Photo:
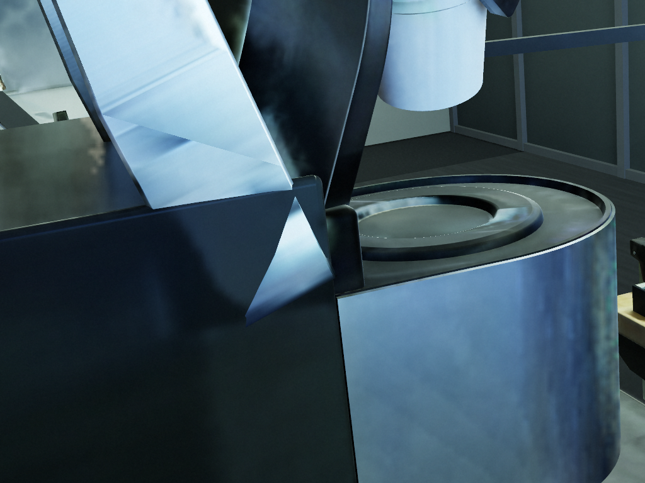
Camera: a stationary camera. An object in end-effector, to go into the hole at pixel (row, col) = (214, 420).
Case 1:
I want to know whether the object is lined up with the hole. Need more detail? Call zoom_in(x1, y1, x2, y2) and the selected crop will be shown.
zoom_in(260, 0, 630, 370)
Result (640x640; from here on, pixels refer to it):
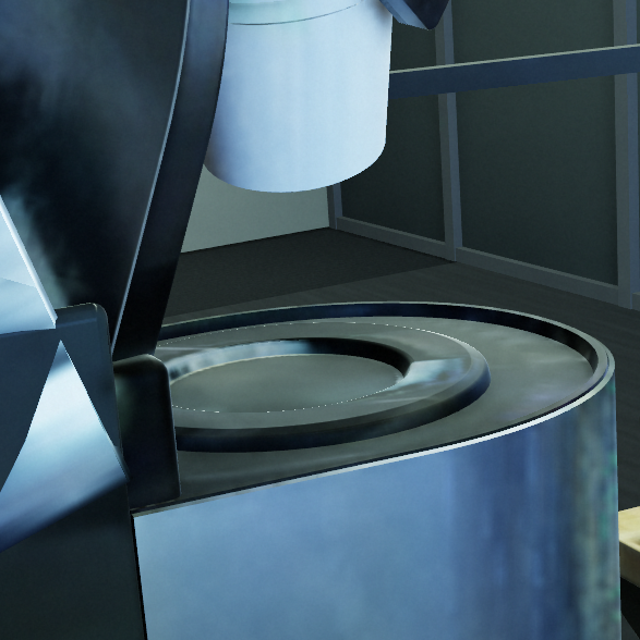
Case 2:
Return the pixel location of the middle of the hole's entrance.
(277, 370)
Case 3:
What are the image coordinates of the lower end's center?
(292, 148)
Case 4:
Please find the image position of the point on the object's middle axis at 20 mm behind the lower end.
(285, 57)
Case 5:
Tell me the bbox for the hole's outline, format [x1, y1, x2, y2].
[146, 336, 411, 409]
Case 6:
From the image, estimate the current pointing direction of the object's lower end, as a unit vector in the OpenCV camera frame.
[0.14, 0.78, 0.61]
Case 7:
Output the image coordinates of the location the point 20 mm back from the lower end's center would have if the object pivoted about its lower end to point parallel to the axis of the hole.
(285, 48)
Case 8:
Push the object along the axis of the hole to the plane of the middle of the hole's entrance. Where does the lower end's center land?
(308, 358)
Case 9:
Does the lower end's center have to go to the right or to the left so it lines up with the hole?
Left
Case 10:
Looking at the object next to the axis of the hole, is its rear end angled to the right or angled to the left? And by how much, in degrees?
0 degrees
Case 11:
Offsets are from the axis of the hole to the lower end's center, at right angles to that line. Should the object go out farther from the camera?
No
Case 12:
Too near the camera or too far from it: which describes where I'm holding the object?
Too far from it.
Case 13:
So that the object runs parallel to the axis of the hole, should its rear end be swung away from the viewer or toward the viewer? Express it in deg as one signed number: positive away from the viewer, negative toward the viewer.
+21
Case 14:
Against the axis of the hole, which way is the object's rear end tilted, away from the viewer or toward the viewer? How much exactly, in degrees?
21 degrees toward
